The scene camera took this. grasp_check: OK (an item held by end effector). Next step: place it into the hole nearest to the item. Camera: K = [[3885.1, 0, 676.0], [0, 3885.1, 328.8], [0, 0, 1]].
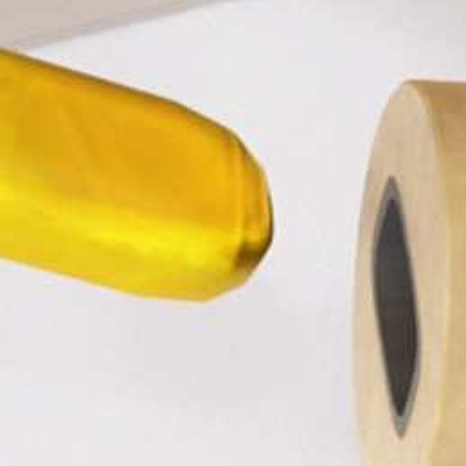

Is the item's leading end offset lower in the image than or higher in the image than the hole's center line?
higher
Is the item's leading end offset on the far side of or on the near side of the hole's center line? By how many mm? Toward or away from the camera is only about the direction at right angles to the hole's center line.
near side, 4.8 mm
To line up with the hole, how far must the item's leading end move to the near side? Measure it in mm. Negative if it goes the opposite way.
-4.8
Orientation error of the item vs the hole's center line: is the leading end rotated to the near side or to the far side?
far side
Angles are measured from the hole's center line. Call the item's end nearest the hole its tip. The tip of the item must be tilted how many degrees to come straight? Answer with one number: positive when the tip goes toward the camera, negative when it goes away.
+8°
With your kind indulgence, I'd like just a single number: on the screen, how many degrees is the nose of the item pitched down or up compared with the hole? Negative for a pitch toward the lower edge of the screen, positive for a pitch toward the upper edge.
-13°
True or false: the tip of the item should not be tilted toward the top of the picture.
False
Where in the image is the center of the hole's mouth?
(395,305)
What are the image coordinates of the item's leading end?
(267,229)
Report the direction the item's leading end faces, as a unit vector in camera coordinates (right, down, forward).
[0.88, 0.25, 0.40]
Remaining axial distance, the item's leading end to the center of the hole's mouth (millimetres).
18.0 mm
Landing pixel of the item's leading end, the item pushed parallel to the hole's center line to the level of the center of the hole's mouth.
(405,235)
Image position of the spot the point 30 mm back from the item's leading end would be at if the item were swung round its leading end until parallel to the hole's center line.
(30,220)
